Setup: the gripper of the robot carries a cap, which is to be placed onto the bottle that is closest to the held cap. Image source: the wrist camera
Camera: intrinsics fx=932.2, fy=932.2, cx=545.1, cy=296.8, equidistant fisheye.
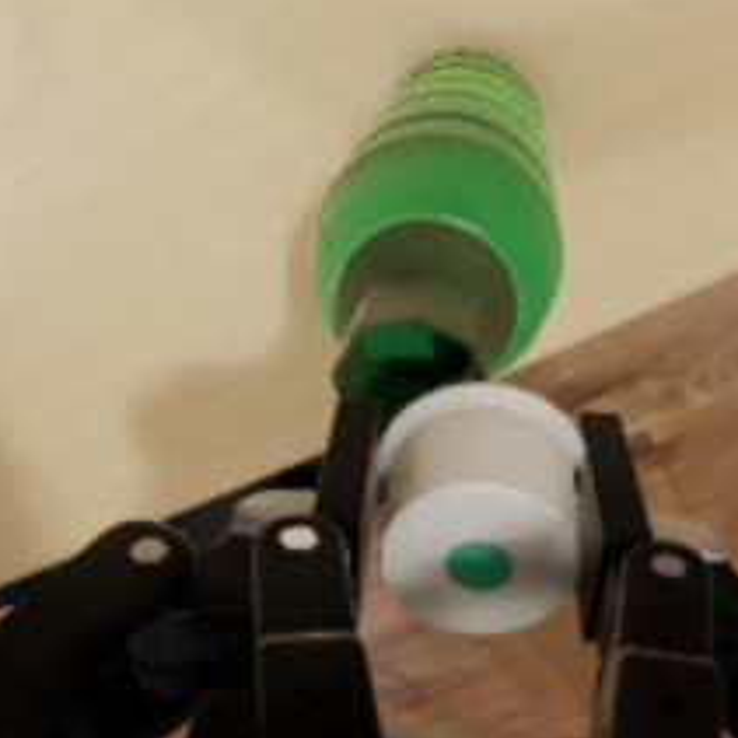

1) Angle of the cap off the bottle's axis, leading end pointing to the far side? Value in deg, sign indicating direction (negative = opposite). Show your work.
Leading end at [482, 472]
20 mm back along its center line: [479, 551]
If it were straight, that would be at [478, 547]
The difference has a component of 3.5 px to the far side
At about 5.15 px/mm, that's 3.5 / 5.15 = 0.7 mm
Its back end leans asin(0.7 / 20) = 2° that way, so its leading end points to the near side
=> -2
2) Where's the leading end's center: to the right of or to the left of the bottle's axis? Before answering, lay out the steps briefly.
Leading end at [482, 472], bottle at [409, 386]
Gap along the axis ≈ 18.1 mm
Pushed straight on, it lands at [485, 417]
Its miss has a component of 79.3 px right
Scale that way ≈ 5.49 px/mm
Offset = 79.3 / 5.49 = 14.4 mm
=> Right
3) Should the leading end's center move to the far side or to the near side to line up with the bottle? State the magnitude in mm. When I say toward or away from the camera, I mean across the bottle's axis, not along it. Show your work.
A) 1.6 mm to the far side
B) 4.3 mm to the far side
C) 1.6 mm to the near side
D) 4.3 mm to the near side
Leading end at [482, 472], bottle at [409, 386]
Gap along the axis ≈ 18.1 mm
Pushed straight on, it lands at [485, 417]
Its miss has a component of 20.3 px to the far side
Scale that way ≈ 4.73 px/mm
Offset = 20.3 / 4.73 = 4.3 mm
=> D
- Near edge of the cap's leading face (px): [497, 380]
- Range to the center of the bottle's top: 16.9 cm
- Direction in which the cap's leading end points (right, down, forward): [-0.03, -0.43, 0.90]
